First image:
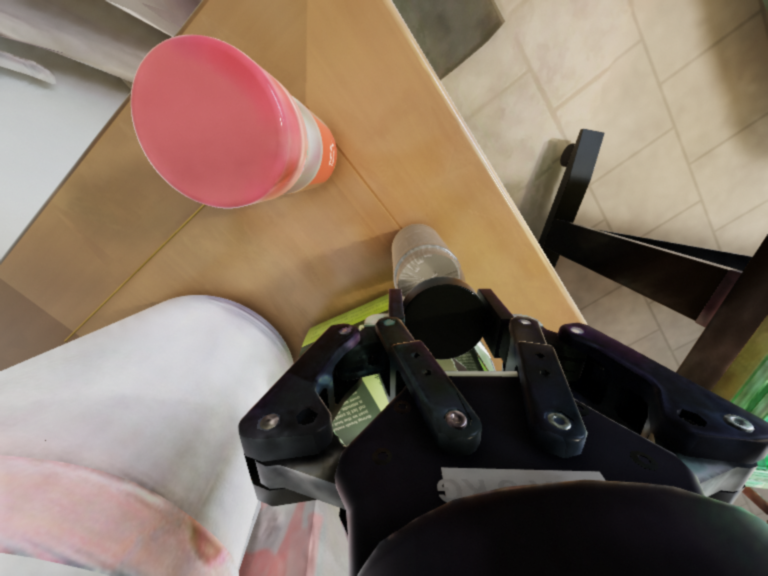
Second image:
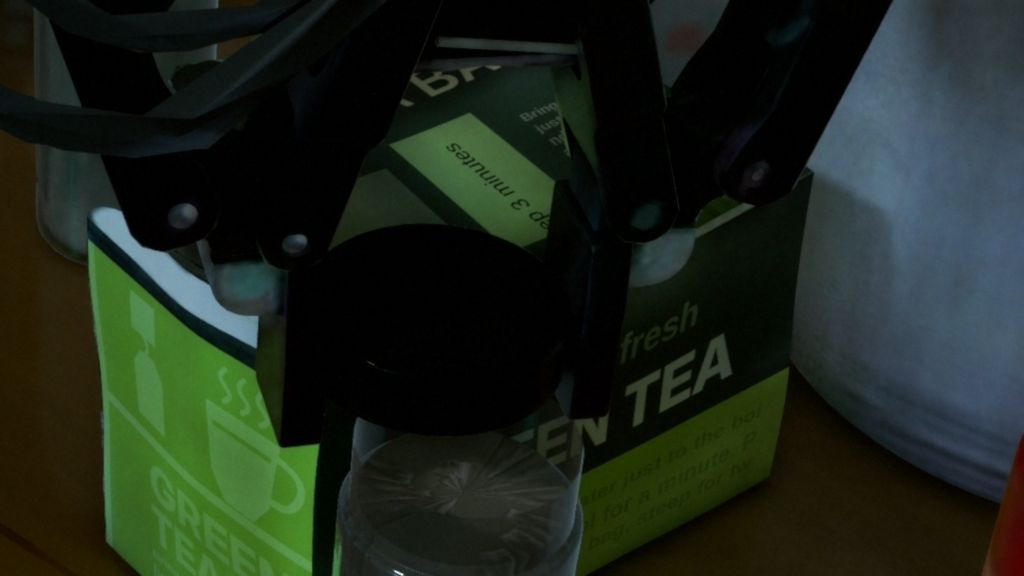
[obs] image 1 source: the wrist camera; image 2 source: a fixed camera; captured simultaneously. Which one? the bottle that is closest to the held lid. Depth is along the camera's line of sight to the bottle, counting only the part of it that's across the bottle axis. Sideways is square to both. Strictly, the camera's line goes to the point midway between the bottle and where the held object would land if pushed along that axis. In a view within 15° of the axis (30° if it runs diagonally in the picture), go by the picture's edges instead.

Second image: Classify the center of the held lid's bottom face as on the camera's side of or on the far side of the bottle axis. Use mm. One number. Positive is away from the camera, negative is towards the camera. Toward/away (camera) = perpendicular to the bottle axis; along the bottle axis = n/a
+9.9

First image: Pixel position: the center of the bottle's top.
[428, 280]

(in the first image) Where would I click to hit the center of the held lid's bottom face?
[440, 313]

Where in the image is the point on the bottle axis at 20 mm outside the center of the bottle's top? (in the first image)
[433, 292]

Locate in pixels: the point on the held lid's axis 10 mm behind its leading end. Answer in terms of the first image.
[443, 322]

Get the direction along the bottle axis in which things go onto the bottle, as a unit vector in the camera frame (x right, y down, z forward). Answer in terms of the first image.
[0.01, -0.38, 0.92]

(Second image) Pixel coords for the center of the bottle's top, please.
[463, 494]

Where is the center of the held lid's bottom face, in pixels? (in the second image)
[432, 354]

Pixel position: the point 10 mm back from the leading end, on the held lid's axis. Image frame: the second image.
[437, 307]

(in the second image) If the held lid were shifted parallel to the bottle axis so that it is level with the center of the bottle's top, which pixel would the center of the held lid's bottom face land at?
[422, 452]

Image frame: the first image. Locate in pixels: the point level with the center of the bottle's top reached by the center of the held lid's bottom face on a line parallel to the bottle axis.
[434, 297]
